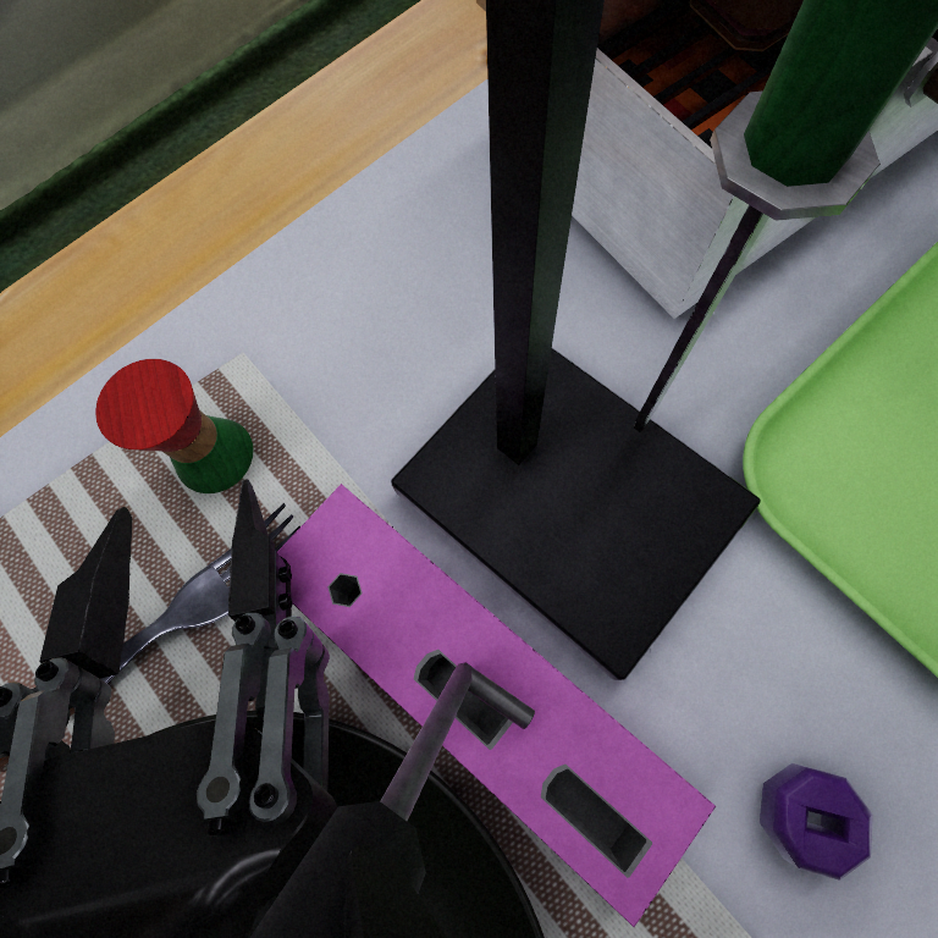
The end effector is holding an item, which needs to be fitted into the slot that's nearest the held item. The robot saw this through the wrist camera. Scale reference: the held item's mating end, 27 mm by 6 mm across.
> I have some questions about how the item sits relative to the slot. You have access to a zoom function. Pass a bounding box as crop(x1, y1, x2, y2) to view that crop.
crop(270, 440, 700, 870)
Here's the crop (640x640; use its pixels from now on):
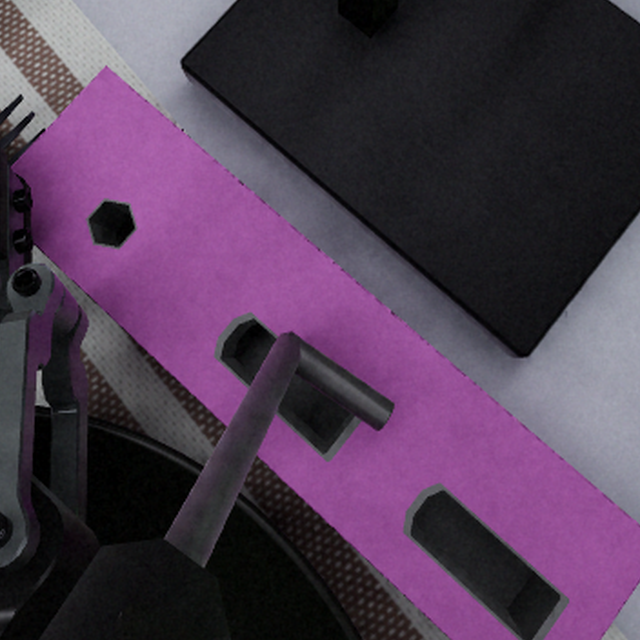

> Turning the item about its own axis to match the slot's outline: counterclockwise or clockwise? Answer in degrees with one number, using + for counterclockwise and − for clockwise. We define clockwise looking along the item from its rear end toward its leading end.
-6

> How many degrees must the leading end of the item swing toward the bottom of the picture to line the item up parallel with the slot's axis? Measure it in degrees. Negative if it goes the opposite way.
+19

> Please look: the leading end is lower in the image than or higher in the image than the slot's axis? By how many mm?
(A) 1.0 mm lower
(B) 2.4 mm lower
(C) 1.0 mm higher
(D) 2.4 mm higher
D

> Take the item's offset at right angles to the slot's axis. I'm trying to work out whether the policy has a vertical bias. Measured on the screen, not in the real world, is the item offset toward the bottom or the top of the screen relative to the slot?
Top

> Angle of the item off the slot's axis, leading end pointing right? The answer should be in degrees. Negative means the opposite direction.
+7

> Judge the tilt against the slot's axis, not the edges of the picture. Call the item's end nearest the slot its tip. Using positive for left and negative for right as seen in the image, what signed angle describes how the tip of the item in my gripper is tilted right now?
-7°
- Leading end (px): (332, 373)
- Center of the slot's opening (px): (285, 382)
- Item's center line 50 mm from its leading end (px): (290, 494)
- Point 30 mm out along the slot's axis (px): (275, 388)
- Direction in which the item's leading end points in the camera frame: [0.17, -0.03, 0.99]

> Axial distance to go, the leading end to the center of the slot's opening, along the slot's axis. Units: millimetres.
Hard to tell when looking along the axis: probably 0 to 23 mm. A look from the side would help.
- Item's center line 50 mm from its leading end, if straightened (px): (328, 382)
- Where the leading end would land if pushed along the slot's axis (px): (334, 371)
